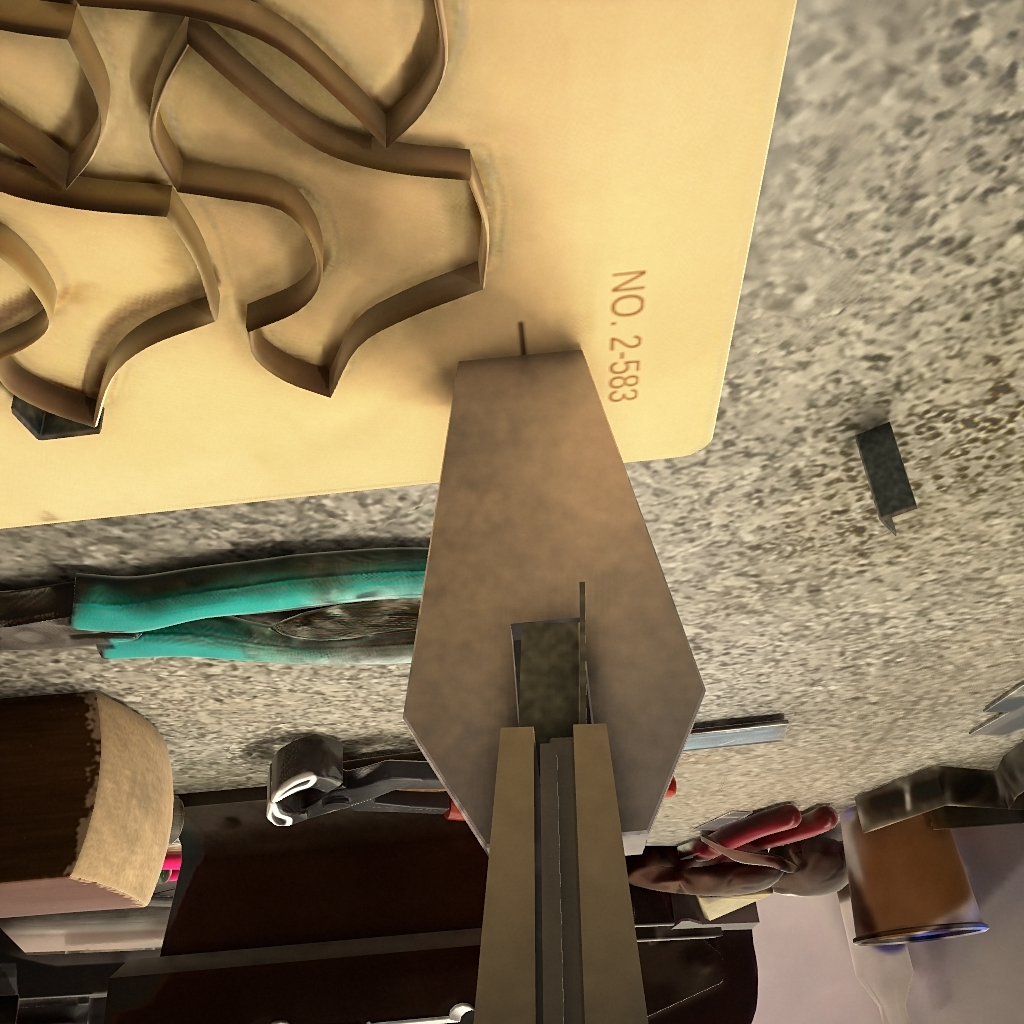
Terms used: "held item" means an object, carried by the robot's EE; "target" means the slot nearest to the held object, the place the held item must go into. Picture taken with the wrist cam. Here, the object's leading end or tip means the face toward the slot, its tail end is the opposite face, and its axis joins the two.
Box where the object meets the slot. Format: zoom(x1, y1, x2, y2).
zoom(360, 540, 730, 910)
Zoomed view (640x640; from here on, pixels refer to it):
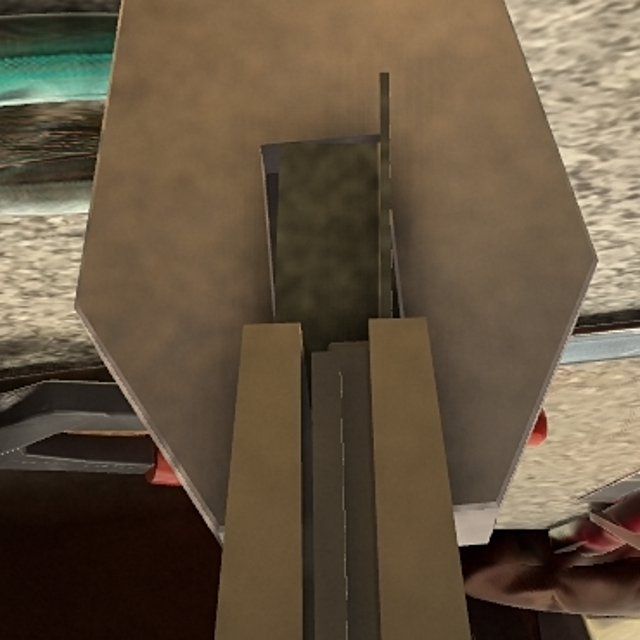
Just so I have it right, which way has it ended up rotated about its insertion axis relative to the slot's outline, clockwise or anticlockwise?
Clockwise
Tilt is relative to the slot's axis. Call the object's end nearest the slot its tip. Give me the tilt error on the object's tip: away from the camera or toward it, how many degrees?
Toward the camera, 8°
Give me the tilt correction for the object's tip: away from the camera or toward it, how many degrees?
Away from the camera, 8°
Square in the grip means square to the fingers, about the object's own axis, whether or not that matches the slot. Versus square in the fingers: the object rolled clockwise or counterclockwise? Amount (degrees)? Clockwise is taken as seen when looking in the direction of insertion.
clockwise, 2°
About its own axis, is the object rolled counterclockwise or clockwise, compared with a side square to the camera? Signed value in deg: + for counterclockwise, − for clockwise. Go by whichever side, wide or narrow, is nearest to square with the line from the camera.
-5
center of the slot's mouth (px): [335, 281]
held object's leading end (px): [333, 280]
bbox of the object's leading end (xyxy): [270, 147, 392, 428]
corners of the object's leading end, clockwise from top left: [280, 147], [390, 147], [392, 428], [270, 427]
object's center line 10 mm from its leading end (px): [329, 222]
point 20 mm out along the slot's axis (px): [329, 200]
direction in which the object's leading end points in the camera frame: [0.07, 0.60, 0.80]
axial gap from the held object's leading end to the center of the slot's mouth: 7.5 mm
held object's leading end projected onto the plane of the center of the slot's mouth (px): [335, 307]
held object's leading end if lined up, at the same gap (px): [333, 253]
